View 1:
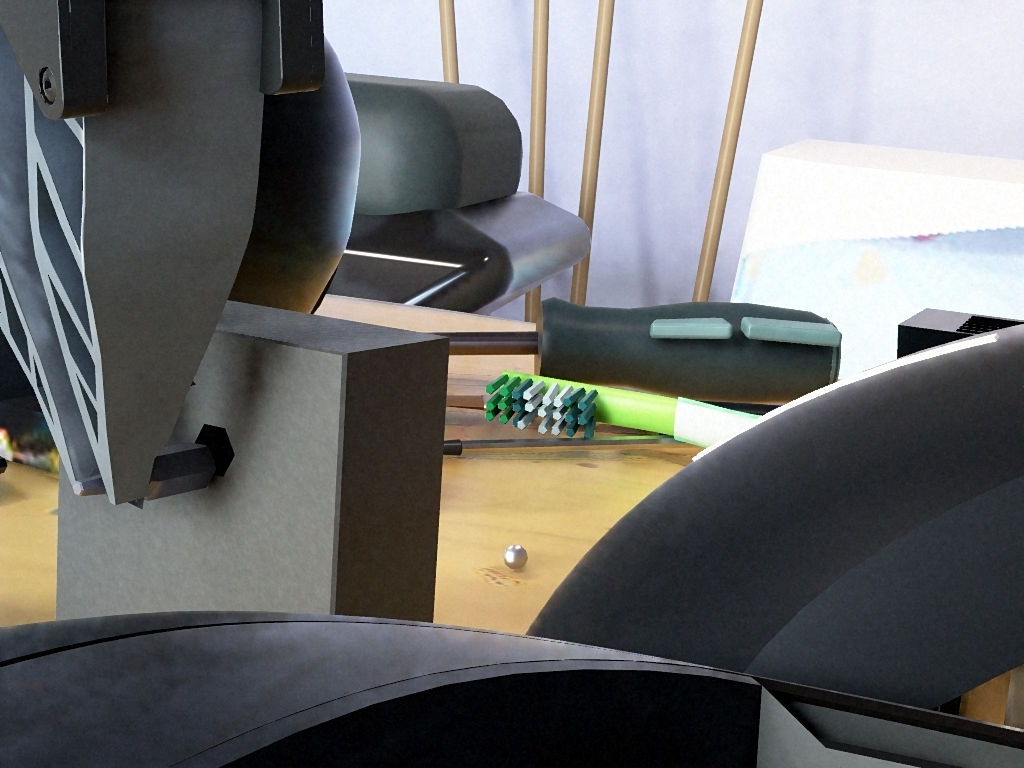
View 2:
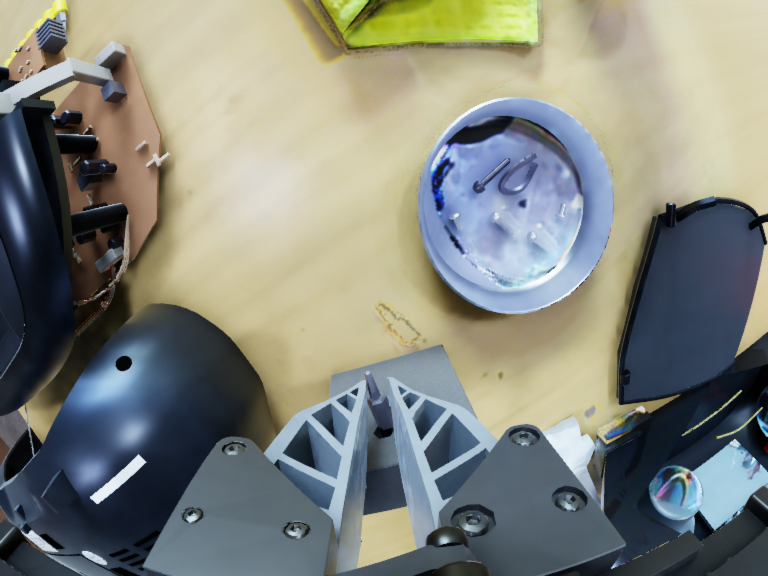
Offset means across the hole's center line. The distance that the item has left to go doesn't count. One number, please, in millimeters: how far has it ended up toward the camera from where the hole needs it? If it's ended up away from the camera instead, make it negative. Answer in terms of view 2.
-2.0 mm
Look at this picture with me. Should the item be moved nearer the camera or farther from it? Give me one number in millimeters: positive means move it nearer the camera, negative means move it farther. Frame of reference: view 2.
+2.0 mm
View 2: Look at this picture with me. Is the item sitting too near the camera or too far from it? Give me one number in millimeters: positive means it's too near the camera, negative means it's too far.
-2.0 mm
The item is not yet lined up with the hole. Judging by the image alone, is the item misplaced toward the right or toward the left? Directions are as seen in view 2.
Toward the right
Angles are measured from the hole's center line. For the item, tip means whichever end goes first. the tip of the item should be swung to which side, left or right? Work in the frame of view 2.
left
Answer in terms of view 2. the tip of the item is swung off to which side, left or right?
right
